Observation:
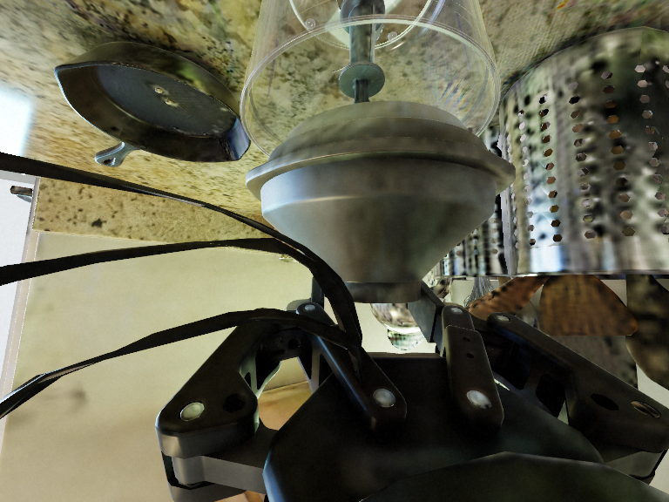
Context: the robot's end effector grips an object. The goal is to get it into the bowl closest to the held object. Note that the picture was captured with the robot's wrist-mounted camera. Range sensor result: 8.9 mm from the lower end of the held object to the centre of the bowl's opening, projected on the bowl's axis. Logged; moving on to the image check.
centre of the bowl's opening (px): (363, 133)
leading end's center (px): (372, 152)
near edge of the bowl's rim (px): (359, 22)
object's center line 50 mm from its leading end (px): (372, 235)
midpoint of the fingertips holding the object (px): (365, 288)
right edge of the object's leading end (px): (464, 148)
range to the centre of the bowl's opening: 16.9 cm
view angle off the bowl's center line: 58.3°
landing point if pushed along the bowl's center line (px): (372, 138)

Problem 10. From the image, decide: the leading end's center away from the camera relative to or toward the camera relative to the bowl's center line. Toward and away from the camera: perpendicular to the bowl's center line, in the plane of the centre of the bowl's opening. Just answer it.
away

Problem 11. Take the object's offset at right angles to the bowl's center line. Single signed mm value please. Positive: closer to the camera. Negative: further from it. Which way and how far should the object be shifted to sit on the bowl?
5.9

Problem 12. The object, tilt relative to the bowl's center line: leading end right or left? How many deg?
right, 0.4°

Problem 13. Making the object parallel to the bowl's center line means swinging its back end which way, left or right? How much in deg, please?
right, 0.4°

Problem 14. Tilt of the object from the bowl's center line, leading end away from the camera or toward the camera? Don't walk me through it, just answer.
toward

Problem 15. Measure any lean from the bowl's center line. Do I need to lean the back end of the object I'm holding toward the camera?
Yes.

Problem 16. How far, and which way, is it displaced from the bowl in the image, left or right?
5.4 mm right

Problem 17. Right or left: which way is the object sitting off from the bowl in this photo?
right

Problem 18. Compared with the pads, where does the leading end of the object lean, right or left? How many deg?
left, 1.3°
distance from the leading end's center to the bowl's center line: 7.9 mm
